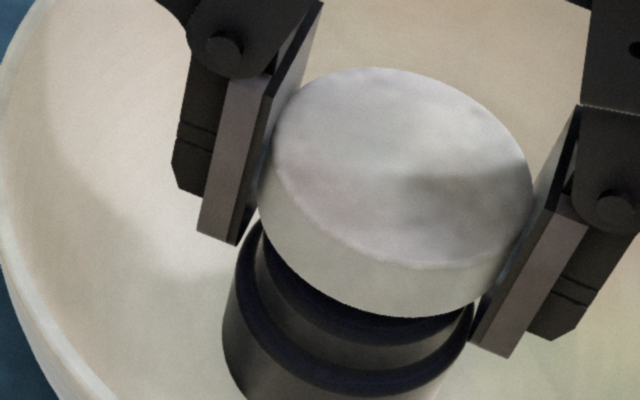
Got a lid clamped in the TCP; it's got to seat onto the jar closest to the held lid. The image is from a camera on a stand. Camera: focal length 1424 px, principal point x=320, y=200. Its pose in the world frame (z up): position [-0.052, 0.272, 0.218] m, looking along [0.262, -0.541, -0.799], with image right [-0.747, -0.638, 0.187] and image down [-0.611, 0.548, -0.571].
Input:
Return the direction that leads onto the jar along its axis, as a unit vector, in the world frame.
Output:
[0.00, 0.00, -1.00]
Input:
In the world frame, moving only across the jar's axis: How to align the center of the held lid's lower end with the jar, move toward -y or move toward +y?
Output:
+y
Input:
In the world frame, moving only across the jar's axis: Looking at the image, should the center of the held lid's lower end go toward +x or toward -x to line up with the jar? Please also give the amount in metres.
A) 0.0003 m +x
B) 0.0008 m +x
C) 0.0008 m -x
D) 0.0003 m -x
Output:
C
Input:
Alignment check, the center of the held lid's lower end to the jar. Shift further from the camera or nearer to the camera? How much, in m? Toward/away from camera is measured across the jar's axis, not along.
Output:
Nearer, 0.0016 m
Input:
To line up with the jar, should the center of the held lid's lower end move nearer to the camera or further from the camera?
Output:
Nearer
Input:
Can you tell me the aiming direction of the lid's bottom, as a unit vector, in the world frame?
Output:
[-0.04, 0.11, -0.99]
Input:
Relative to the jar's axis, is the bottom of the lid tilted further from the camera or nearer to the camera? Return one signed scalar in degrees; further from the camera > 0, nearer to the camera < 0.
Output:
-7
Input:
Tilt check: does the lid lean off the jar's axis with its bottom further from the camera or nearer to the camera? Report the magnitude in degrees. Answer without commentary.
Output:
Nearer, 7 deg
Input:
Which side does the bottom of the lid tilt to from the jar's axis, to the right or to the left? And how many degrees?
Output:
0 deg
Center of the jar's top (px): x=373, y=243
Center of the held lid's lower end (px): x=383, y=214
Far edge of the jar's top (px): x=405, y=164
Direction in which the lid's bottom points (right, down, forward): [-0.23, 0.65, 0.72]
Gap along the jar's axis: 0.0056 m
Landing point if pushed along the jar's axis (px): x=375, y=234
